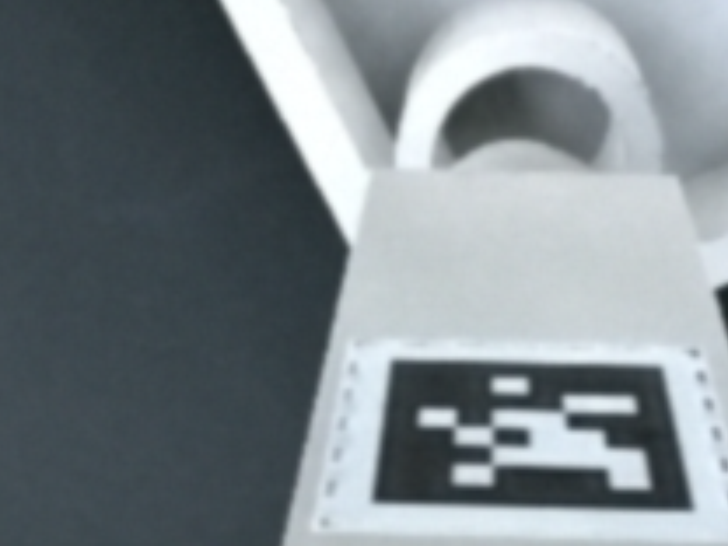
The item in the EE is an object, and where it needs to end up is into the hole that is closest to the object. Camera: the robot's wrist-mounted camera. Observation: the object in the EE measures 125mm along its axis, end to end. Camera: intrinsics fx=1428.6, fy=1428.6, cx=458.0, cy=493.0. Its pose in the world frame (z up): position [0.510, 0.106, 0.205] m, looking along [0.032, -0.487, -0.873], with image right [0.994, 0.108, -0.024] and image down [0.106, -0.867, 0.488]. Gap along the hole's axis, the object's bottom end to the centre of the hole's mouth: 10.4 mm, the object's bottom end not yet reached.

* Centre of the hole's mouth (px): [528, 167]
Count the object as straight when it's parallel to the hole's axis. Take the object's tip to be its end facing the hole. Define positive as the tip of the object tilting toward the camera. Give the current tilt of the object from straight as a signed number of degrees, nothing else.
2
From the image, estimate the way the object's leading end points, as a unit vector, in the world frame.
[0.00, 0.04, -1.00]
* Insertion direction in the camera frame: [0.02, -0.49, 0.87]
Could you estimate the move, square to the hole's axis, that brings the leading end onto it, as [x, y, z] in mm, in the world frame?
[1.4, 3.5, 0.0]
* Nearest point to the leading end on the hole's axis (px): [530, 193]
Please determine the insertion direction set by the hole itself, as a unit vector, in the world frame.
[0.00, 0.00, -1.00]
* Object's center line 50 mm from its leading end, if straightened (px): [521, 404]
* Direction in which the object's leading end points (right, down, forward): [0.02, -0.53, 0.85]
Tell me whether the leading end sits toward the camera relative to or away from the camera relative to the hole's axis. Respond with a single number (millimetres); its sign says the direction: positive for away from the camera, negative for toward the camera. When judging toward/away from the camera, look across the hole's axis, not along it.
+3.2
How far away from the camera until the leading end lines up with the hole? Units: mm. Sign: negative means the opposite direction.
-3.2
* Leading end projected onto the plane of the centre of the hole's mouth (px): [514, 193]
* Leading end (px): [514, 220]
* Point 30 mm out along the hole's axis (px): [534, 250]
